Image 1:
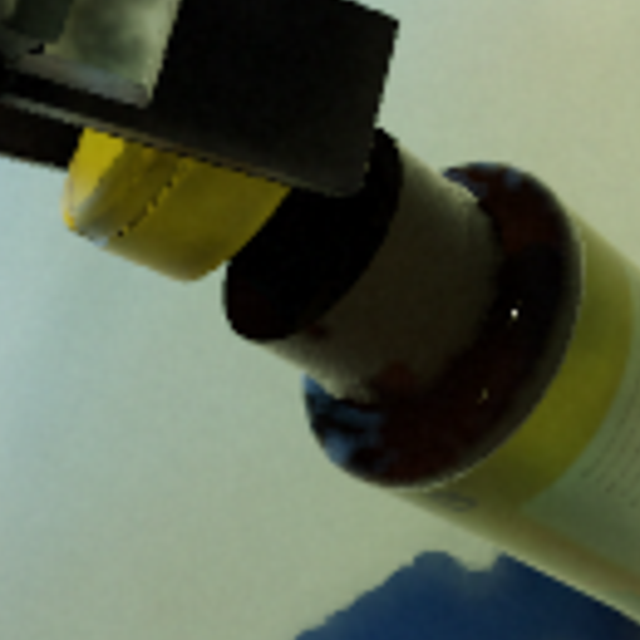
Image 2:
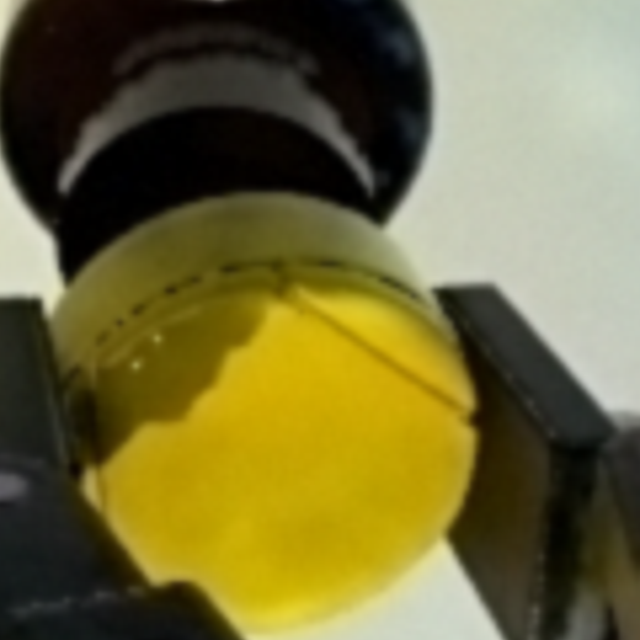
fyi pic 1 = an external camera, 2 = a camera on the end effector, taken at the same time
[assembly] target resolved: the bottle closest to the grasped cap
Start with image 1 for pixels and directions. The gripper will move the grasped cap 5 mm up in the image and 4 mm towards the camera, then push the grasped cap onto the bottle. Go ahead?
Not yet. That move goes the wrong way. Swing the grasped cap's rear end 5 degrees up in the image and 9 degrees towards the camera, pivoting on its leading end. Move the grasped cap 5 mm down in the image and 4 mm towards the camera. Then push it straight on.
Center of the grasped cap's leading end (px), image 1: [256, 141]
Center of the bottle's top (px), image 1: [309, 227]
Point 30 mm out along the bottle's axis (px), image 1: [126, 103]
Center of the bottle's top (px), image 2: [216, 246]
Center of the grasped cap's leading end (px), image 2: [237, 369]
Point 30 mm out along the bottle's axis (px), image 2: [219, 448]
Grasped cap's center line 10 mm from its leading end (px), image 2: [257, 435]
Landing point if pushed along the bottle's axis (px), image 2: [235, 296]
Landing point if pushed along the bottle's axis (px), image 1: [320, 187]
